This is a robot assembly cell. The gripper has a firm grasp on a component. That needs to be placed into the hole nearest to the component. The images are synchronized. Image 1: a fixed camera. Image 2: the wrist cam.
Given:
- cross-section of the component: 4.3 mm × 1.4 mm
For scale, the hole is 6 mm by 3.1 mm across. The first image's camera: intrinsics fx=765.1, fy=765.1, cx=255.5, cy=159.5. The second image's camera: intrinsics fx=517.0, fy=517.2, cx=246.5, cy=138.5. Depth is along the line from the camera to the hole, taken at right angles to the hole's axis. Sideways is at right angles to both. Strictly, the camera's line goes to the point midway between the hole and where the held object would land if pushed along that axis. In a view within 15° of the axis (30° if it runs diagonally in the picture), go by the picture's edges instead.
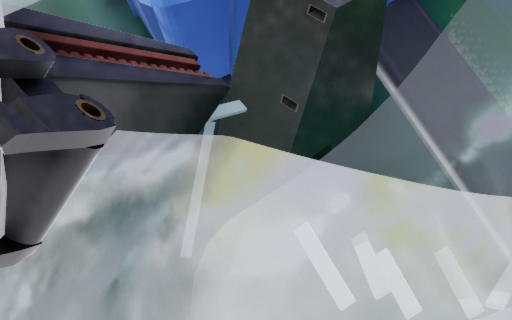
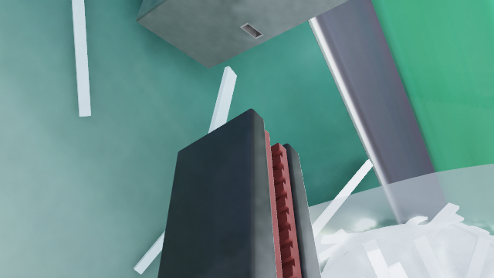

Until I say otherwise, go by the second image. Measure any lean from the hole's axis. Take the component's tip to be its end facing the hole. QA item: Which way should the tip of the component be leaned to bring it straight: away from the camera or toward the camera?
The tip should be leaned 11.4° toward the camera.
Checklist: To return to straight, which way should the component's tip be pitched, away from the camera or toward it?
The tip should be pitched 11.4° toward the camera.
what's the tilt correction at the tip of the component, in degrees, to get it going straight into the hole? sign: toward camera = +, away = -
+11.4°
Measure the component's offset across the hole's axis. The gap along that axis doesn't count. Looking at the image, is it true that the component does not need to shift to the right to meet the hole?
No
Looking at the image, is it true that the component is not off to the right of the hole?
Yes
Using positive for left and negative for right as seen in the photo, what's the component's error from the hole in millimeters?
+3.0 mm
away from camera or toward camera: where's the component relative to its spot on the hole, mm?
toward camera, 6.9 mm
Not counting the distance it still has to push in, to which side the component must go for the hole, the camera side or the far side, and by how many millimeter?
To the far side, 6.9 mm.
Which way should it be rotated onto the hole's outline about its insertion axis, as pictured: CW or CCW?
CCW
